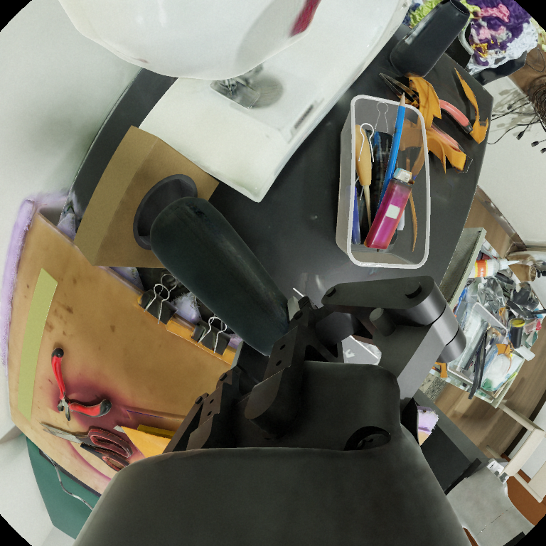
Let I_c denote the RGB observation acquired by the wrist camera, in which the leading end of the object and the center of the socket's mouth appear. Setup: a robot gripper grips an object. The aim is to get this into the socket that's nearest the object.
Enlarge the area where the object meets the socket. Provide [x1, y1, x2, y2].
[90, 80, 370, 360]
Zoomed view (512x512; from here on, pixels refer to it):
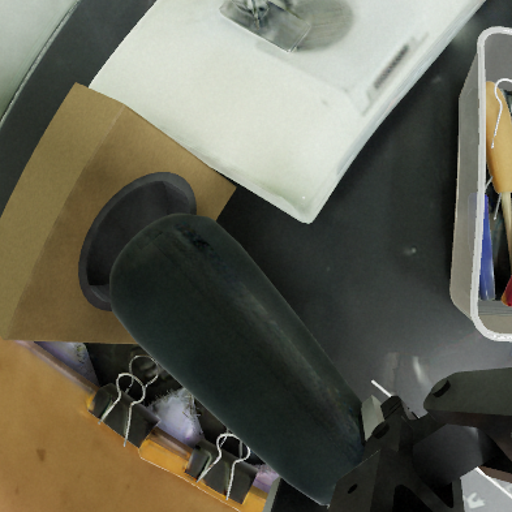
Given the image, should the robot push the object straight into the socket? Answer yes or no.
No. Tilt the object's tail end 11° up in the image and 9° towards the camera, pivoting on its leading end. Then slide it straight in.
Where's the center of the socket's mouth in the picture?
[141, 244]
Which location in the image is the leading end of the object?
[152, 253]
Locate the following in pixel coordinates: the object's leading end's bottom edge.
[114, 291]
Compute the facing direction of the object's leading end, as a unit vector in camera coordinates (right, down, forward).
[-0.69, -0.72, 0.05]
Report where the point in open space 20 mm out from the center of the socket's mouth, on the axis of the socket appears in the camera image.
[175, 269]
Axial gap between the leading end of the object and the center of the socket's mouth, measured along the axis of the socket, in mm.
6.9 mm
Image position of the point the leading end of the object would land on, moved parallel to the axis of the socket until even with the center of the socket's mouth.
[140, 245]
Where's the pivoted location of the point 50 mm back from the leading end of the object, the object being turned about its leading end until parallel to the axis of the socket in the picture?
[249, 323]
